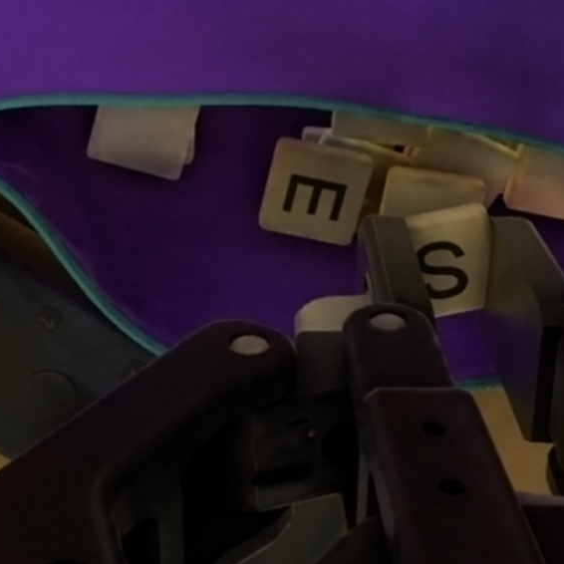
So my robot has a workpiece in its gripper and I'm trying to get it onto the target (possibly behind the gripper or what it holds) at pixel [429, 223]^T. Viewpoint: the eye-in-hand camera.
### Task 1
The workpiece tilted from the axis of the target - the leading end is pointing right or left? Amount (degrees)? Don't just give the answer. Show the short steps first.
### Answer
Leading end at (437, 257)
10 mm back along its center line: (446, 286)
If it were straight, that would be at (446, 287)
The difference has a component of 1.1 px right
At about 6.05 px/mm, that's 1.1 / 6.05 = 0.2 mm
Its rear end leans asin(0.2 / 10) = 1° that way, so its leading end points left
=> left, 1°

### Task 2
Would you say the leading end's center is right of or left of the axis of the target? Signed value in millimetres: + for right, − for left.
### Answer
-0.3

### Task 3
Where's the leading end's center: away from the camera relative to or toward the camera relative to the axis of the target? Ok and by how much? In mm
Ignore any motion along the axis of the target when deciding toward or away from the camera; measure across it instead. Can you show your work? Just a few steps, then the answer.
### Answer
Leading end at (437, 257), target at (429, 223)
Gap along the axis ≈ 18.5 mm
Pushed straight on, it lands at (424, 210)
Its miss has a component of 14.7 px toward the camera
Scale that way ≈ 4.54 px/mm
Offset = 14.7 / 4.54 = 3.2 mm
=> toward, 3.2 mm

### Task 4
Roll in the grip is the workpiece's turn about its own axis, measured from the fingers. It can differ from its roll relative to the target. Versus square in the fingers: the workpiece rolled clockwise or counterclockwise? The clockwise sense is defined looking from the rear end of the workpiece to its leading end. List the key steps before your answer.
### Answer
Across its leading end, its midline runs from (385, 268) to (490, 247)
Square in the fingers, that would run from (384, 256) to (491, 258)
So it's rolled about 14° counterclockwise
=> counterclockwise

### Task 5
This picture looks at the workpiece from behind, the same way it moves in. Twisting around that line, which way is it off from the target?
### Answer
Counterclockwise.

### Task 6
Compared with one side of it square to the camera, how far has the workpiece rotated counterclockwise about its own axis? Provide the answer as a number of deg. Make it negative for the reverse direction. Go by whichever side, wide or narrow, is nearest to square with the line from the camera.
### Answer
-7

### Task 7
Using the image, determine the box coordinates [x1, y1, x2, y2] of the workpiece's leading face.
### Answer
[375, 199, 498, 312]

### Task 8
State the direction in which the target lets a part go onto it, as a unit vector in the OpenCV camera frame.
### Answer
[0.02, -0.43, 0.90]
